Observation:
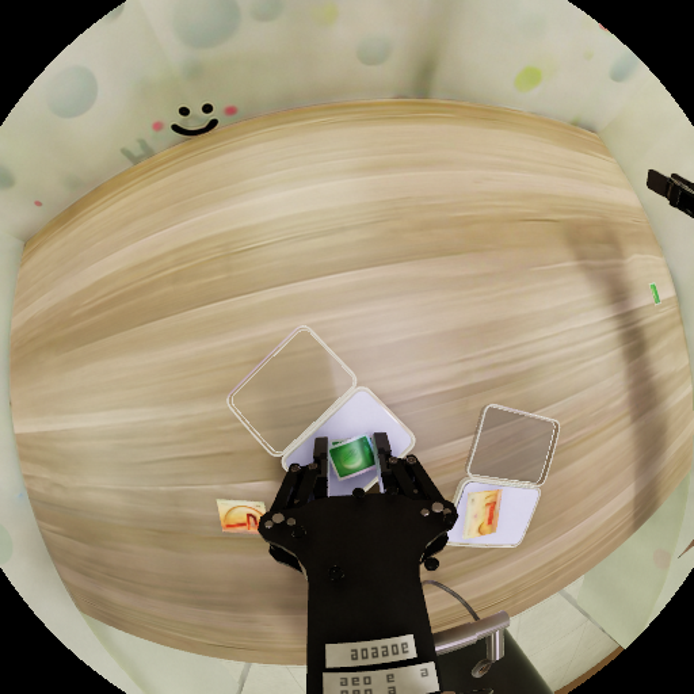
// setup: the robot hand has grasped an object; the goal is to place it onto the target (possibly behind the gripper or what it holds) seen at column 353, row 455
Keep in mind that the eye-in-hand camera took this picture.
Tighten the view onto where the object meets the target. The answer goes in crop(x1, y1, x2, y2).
crop(310, 380, 450, 520)
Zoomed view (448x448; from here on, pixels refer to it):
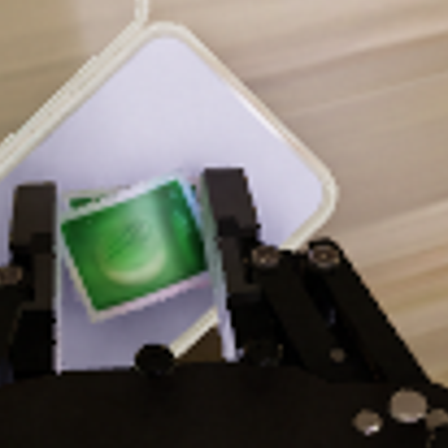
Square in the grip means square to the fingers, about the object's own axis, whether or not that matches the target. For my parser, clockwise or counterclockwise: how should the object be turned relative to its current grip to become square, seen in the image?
clockwise
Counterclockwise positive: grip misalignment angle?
+18°
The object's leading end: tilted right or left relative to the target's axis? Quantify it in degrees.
Can't tell exactly from this view: somewhere between 26° left and 5° right. I'd look again from closer, or from another side.
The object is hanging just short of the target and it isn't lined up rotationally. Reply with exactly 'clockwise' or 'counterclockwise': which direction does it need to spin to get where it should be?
clockwise
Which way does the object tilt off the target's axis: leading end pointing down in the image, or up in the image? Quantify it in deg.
Hard to tell from this view: somewhere between 21° up and 9° down. I'd look again from closer, or from another side.
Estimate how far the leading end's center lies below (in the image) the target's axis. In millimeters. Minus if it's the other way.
0
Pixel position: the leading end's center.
(136, 245)
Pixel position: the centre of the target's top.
(137, 240)
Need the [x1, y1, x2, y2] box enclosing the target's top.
[59, 175, 214, 301]
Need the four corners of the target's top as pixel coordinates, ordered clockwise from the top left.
(59, 190), (203, 175), (214, 286), (73, 301)
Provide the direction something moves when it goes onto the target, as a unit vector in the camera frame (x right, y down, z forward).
[0.00, 0.14, 0.99]
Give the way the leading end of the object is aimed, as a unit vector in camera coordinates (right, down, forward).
[-0.01, 0.16, 0.99]
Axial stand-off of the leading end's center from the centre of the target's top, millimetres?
Can't tell exactly when looking along the axis: roughly 0 to 18 mm. A side view would help.
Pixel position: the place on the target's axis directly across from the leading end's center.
(138, 245)
